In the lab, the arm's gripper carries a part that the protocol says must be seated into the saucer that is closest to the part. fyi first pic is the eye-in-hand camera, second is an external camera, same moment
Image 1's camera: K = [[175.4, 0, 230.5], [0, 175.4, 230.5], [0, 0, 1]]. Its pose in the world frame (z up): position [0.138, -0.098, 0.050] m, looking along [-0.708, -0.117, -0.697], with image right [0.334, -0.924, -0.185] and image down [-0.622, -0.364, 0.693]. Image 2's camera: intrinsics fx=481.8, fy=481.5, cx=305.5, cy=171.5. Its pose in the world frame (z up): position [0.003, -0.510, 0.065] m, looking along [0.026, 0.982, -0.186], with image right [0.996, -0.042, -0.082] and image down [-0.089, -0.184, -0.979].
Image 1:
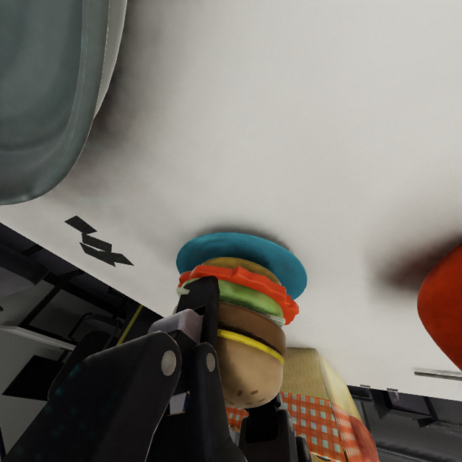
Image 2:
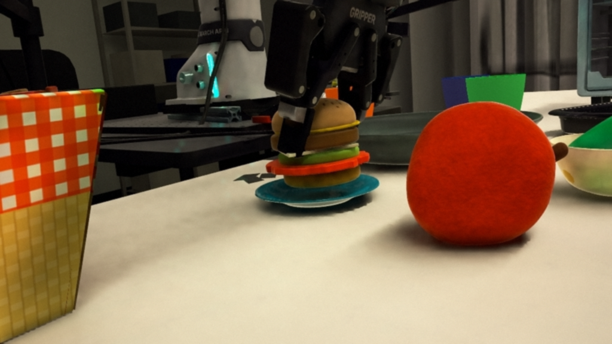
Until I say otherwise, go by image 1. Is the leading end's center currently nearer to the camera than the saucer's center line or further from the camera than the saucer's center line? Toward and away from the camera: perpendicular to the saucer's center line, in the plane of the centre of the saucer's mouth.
nearer

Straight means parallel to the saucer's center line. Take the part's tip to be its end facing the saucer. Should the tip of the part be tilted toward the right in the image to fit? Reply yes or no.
no
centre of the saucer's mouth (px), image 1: x=238, y=280
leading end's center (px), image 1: x=238, y=280
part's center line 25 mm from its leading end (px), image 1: x=231, y=315
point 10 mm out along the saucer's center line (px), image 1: x=236, y=292
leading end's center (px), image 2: x=322, y=180
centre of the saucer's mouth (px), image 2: x=316, y=185
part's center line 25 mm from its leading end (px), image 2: x=319, y=150
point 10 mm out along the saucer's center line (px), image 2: x=315, y=173
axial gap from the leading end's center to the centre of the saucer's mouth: 3 mm
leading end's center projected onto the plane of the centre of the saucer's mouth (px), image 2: x=322, y=184
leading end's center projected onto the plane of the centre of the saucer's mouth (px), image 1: x=239, y=276
